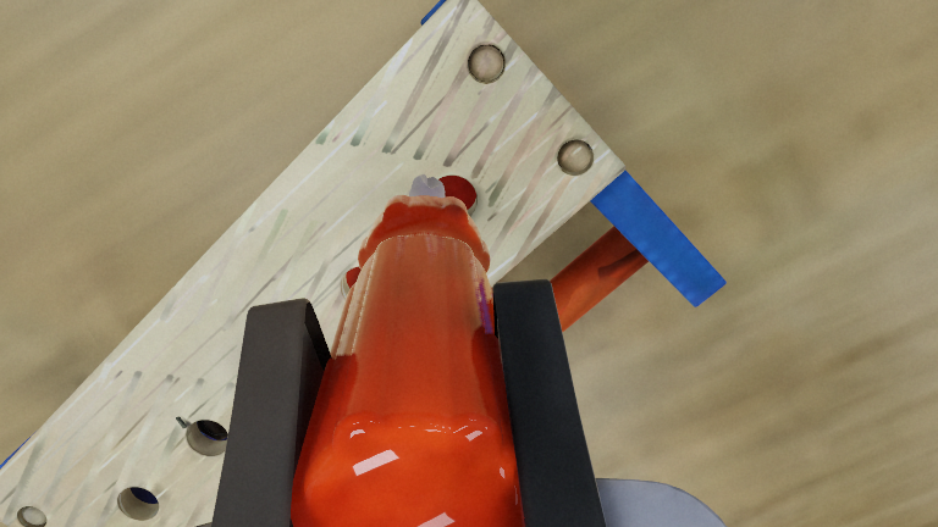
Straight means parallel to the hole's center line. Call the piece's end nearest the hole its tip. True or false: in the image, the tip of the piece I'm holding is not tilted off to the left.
False
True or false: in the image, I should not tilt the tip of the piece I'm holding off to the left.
True
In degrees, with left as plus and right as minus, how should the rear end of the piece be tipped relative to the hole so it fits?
+4°
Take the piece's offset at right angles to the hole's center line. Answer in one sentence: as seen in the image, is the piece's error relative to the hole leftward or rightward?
Its error is leftward.
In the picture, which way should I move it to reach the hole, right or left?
right
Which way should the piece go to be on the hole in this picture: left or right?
right
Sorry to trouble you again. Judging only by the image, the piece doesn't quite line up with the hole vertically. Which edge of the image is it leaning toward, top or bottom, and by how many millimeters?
Top, 8.0 mm
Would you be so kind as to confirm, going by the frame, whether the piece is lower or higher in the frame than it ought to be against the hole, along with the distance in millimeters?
Higher, 8.0 mm
